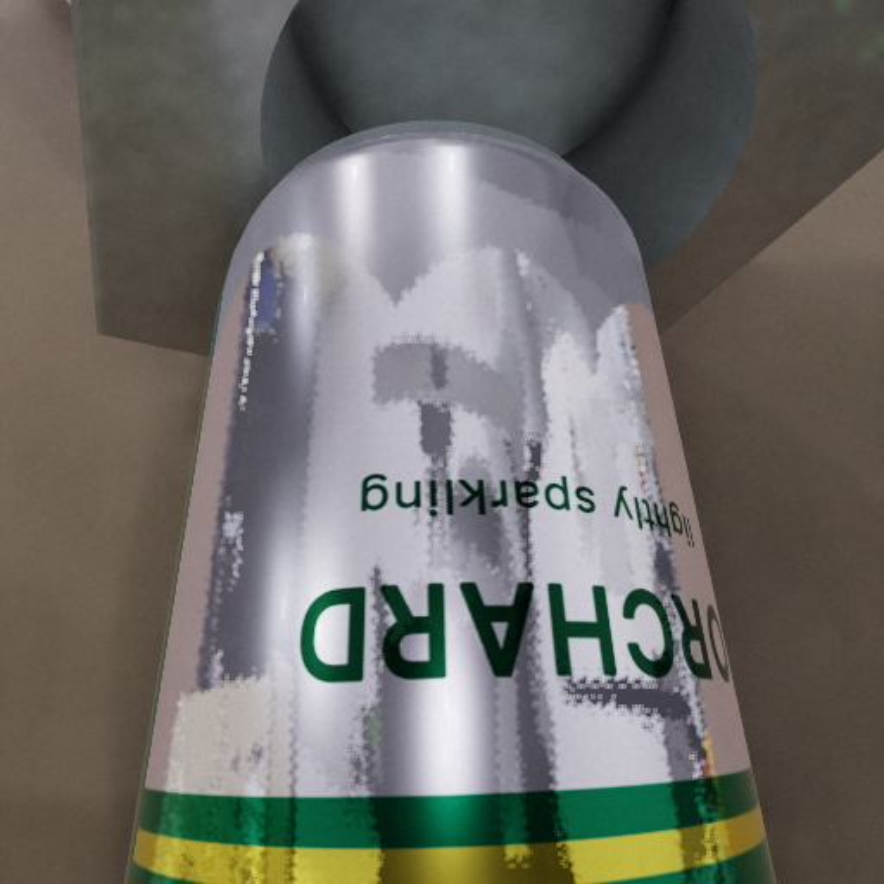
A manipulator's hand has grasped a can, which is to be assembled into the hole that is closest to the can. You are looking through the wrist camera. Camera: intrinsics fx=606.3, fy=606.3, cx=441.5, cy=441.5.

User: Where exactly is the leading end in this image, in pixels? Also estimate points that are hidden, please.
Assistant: [433, 273]
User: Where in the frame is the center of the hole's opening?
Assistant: [502, 175]
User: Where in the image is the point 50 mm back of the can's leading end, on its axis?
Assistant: [443, 656]
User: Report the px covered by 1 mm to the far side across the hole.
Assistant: 7.0
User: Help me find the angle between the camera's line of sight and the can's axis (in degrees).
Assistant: 49°
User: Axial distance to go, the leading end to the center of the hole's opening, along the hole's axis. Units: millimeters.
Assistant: 3.6 mm
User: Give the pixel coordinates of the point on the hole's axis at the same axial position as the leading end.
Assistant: [504, 196]
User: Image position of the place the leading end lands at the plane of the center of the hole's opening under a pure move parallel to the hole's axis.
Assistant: [432, 254]
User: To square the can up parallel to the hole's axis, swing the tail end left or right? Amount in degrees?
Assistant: right, 1°
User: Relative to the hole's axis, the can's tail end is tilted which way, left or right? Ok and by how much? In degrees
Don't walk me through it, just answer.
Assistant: left, 1°
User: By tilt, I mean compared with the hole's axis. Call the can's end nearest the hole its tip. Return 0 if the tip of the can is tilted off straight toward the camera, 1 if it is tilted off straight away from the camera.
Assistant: 0
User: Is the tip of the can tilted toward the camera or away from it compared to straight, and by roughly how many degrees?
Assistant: Toward the camera, 3°
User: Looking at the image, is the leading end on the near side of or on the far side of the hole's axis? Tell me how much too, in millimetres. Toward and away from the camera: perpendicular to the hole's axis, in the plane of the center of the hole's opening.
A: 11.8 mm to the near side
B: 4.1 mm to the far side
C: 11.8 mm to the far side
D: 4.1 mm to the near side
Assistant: C
